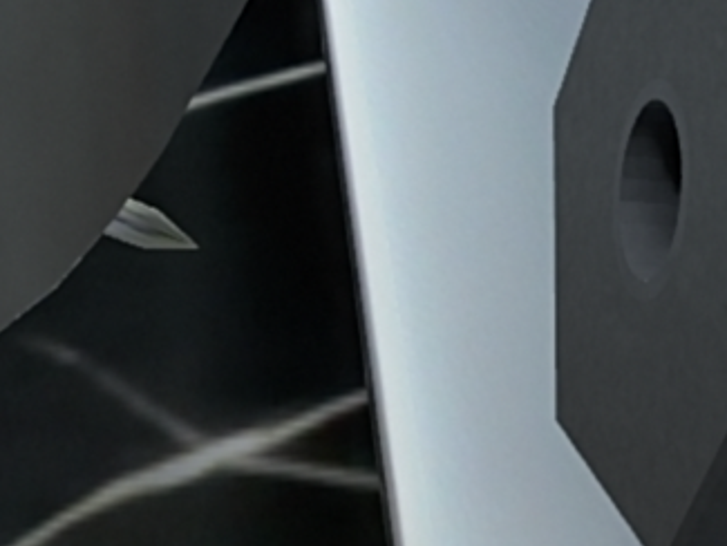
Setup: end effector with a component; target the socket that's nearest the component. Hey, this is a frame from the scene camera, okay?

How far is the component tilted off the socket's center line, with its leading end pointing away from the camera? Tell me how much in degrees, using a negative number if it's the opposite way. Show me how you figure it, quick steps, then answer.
If it were straight, the component would be seen about 83° from end-on
It's seen about 87° from end-on
Its back end leans 87 - 83 = 4° further from the camera, so its leading end points nearer to the camera
Answer: -4
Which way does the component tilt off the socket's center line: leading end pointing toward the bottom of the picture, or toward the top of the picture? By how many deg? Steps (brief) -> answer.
Leading end at (199, 247)
10 mm back along its center line: (45, 188)
If it were straight, that would be at (35, 234)
The difference has a component of 46.3 px toward the top of the picture
At about 16.6 px/mm, that's 46.3 / 16.6 = 2.8 mm
Its back end leans asin(2.8 / 10) = 16° that way, so its leading end points toward the bottom of the picture
Answer: Down, 16°
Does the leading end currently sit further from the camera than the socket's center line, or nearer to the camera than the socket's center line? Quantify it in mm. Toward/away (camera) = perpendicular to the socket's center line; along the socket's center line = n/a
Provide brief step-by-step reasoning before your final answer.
Leading end at (199, 247), socket at (649, 189)
Gap along the axis ≈ 26.9 mm
Pushed straight in, it lands at (624, 282)
Its miss has a component of 19.0 px further from the camera
Scale that way ≈ 5.38 px/mm
Offset = 19.0 / 5.38 = 3.5 mm
Answer: Further, 3.5 mm
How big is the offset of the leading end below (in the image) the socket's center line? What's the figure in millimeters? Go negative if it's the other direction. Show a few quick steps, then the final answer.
Leading end at (199, 247), socket at (649, 189)
Gap along the axis ≈ 26.9 mm
Pushed straight in, it lands at (624, 282)
Its miss has a component of 95.0 px toward the bottom of the picture
Scale that way ≈ 16.23 px/mm
Offset = 95.0 / 16.23 = 5.9 mm
Answer: 5.9
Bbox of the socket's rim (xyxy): [619, 98, 682, 281]
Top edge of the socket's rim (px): (655, 98)
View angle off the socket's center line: 71°
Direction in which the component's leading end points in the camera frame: [0.93, 0.36, 0.03]
